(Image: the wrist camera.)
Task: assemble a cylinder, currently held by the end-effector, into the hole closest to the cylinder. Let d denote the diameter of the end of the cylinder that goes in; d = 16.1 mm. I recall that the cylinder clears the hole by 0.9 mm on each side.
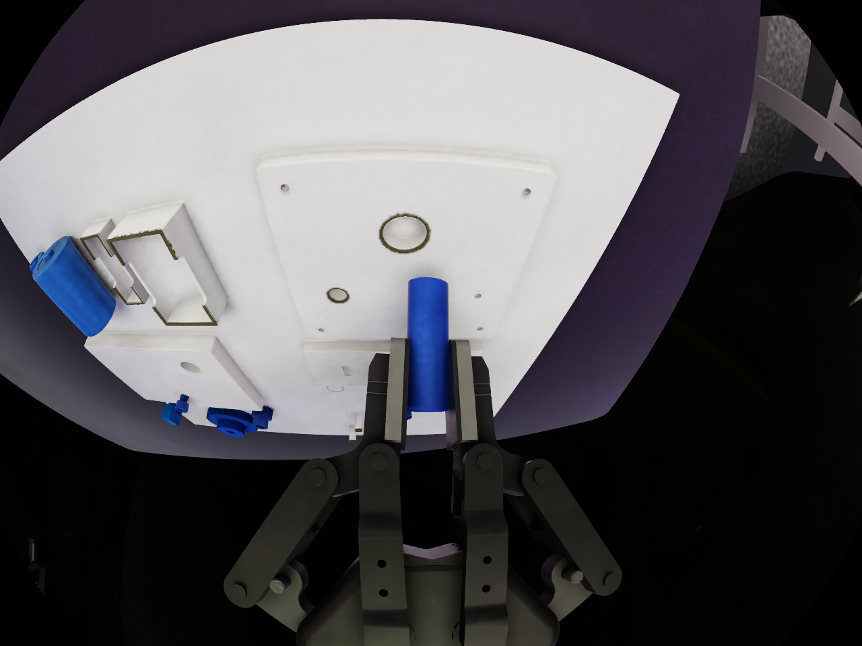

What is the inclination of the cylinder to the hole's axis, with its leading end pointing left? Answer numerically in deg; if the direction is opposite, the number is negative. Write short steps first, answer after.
Leading end at [428, 282]
30 mm back along its center line: [427, 359]
If it were straight, that would be at [434, 348]
The difference has a component of 6.4 px left
At about 2.83 px/mm, that's 6.4 / 2.83 = 2.3 mm
Its rear end leans asin(2.3 / 30) = 4° that way, so its leading end points right
Answer: -4

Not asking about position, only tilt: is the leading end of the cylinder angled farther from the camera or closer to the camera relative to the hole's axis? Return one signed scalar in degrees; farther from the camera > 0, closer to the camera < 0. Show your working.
If it were straight, the cylinder would be seen about 47° from end-on
It's seen about 73° from end-on
Its rear end leans 73 - 47 = 26° farther from the camera, so its leading end points closer to the camera
Answer: -26

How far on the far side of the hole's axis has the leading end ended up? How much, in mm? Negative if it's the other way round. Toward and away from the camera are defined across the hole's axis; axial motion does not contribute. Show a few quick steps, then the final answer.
Leading end at [428, 282], hole at [404, 234]
Gap along the axis ≈ 17.5 mm
Pushed straight in, it lands at [425, 252]
Its miss has a component of 18.9 px farther from the camera
Scale that way ≈ 1.83 px/mm
Offset = 18.9 / 1.83 = 10.3 mm
Answer: +10.3

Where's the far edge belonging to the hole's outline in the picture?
[406, 251]

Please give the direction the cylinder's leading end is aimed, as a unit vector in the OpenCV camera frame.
[0.01, -0.98, 0.18]

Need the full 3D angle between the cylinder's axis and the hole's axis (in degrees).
26
